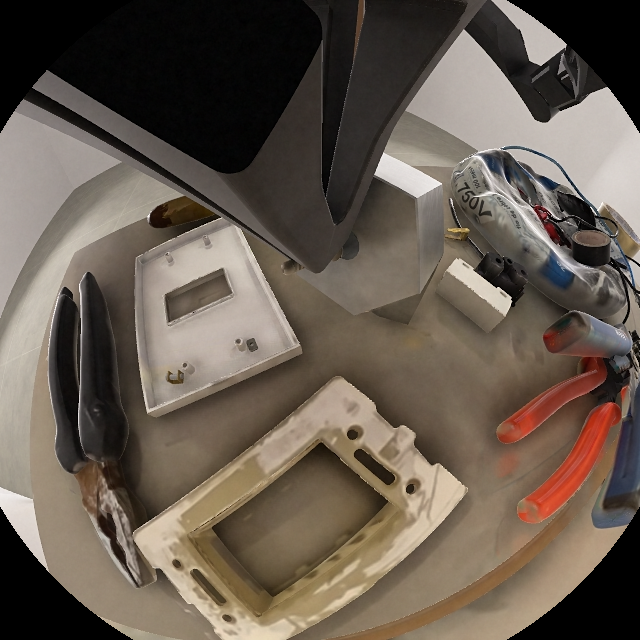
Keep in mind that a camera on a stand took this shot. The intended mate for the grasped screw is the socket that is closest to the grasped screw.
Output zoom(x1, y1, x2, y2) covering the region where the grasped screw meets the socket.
zoom(240, 180, 390, 330)
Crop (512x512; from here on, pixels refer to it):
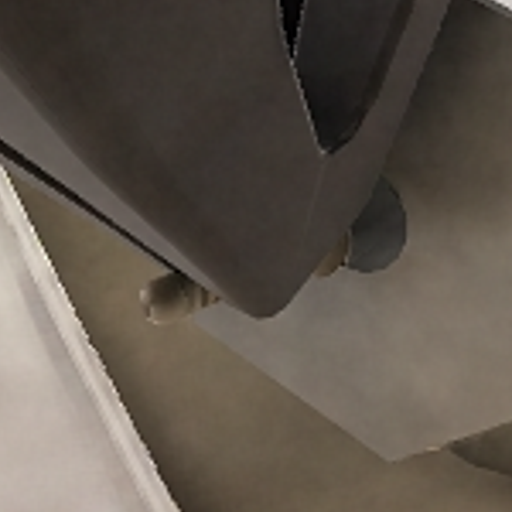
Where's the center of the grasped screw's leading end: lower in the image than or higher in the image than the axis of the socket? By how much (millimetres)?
0.2 mm lower
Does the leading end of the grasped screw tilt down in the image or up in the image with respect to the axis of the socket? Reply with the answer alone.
down
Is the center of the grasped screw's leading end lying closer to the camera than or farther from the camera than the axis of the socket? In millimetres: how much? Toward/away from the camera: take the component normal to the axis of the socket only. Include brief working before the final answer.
Leading end at (324,238), socket at (352,216)
Gap along the axis ≈ 1.3 mm
Pushed straight in, it lands at (332,232)
Its miss has a component of 25.6 px farther from the camera
Scale that way ≈ 8.88 px/mm
Offset = 25.6 / 8.88 = 2.9 mm
Answer: 2.9 mm farther
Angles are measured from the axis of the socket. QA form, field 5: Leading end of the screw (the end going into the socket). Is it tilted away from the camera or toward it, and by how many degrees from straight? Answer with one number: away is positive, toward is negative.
12°
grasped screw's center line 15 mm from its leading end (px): (229,274)
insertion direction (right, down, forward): [0.58, -0.55, 0.60]
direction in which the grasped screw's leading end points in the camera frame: [0.51, -0.40, 0.76]
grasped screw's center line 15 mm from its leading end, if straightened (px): (216,310)
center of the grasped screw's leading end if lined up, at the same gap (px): (344,221)
